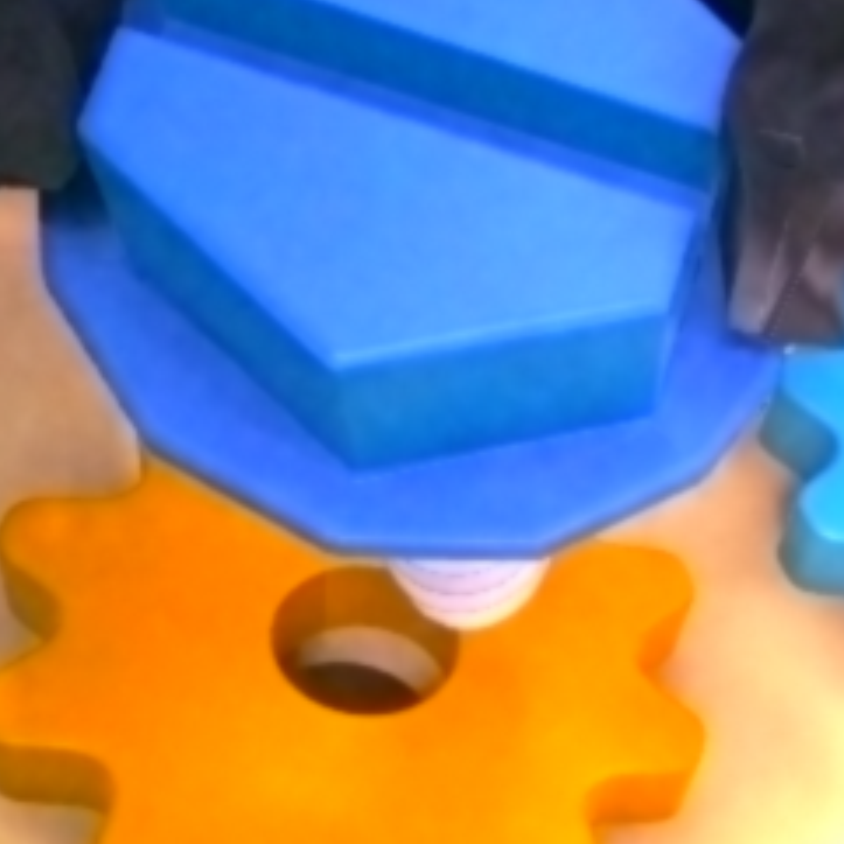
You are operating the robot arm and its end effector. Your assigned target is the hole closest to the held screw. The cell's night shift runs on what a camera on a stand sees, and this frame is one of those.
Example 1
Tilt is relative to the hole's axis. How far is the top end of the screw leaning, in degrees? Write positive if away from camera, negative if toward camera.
-16°
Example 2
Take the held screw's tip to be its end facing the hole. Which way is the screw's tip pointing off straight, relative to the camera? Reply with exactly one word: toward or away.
away
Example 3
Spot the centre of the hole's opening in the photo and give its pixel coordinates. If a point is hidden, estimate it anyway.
[366, 637]
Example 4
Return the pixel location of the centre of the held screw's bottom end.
[471, 560]
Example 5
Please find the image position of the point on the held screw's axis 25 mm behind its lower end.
[458, 421]
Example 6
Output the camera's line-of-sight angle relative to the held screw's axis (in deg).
19
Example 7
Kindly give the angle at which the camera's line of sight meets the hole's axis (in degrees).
32
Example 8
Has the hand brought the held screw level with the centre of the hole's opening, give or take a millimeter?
no
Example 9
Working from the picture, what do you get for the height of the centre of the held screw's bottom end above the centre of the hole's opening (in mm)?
12.7
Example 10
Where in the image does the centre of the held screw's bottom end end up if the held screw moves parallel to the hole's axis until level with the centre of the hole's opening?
[457, 651]
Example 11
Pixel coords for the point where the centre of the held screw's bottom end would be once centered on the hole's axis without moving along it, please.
[373, 543]
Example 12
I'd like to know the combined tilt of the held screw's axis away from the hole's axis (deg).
16
